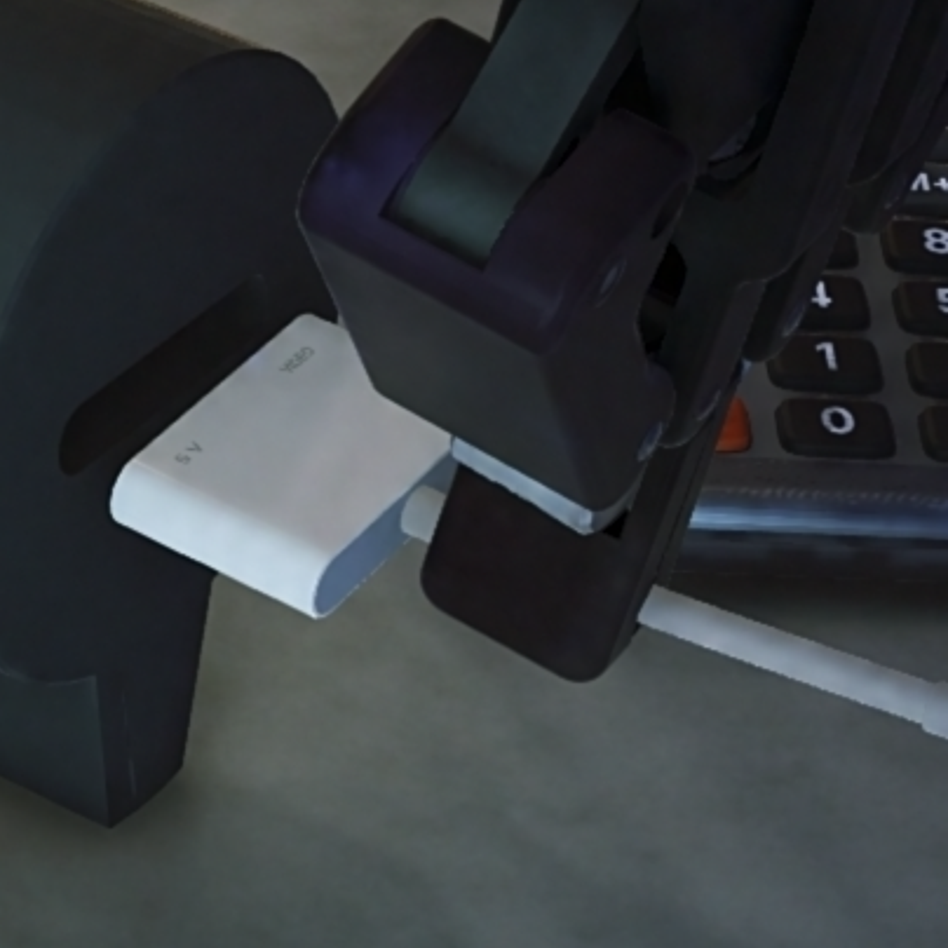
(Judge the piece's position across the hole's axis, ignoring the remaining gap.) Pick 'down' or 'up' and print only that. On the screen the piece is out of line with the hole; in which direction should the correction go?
up
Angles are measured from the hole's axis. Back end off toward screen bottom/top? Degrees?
Toward screen bottom, 1.5°
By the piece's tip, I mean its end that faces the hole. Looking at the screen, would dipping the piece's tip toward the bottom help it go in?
Yes
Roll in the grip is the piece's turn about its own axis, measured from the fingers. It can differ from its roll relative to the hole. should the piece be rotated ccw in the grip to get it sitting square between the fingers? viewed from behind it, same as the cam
no
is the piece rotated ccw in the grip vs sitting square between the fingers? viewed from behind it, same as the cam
yes
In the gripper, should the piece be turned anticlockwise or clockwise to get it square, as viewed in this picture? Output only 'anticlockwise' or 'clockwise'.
clockwise
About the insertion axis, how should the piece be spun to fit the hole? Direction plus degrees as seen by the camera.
CW 4.0°
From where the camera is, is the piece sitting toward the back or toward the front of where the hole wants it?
back
